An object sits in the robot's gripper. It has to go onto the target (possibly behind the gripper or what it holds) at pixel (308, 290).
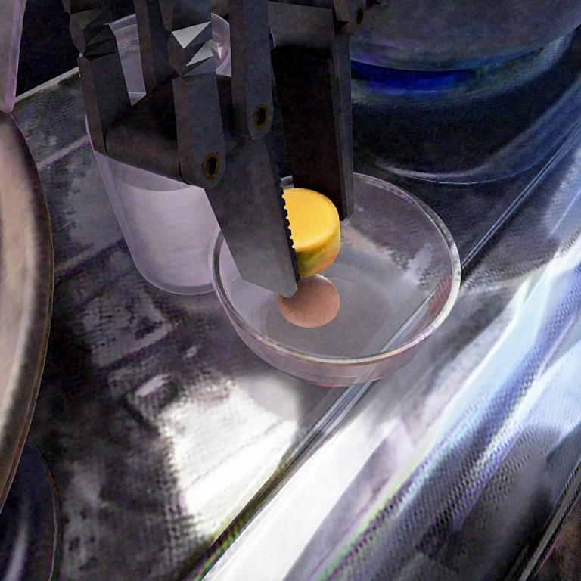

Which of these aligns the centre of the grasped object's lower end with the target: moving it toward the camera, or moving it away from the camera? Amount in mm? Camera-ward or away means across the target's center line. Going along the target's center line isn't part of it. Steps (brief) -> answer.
Bottom at [297, 245], target at [308, 290]
Gap along the axis ≈ 22.7 mm
Pushed straight on, it lands at [297, 283]
Its miss has a component of 7.0 px away from the camera
Scale that way ≈ 2.03 px/mm
Offset = 7.0 / 2.03 = 3.4 mm
=> Toward, 3.4 mm

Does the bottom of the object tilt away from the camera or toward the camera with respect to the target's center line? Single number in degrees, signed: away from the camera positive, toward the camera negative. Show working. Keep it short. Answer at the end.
Bottom at [297, 245]
10 mm back along its center line: [295, 226]
If it were straight, that would be at [297, 227]
The difference has a component of 0.8 px away from the camera
At about 2.1 px/mm, that's 0.8 / 2.1 = 0.4 mm
Its top leans asin(0.4 / 10) = 2° that way, so its bottom points toward the camera
=> -2

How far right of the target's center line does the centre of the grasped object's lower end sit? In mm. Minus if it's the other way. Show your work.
Bottom at [297, 245], target at [308, 290]
Gap along the axis ≈ 22.7 mm
Pushed straight on, it lands at [297, 283]
Its miss has a component of 11.6 px left
Scale that way ≈ 2.53 px/mm
Offset = 11.6 / 2.53 = 4.6 mm
=> -4.6
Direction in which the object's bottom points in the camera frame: [0.07, 0.62, 0.78]
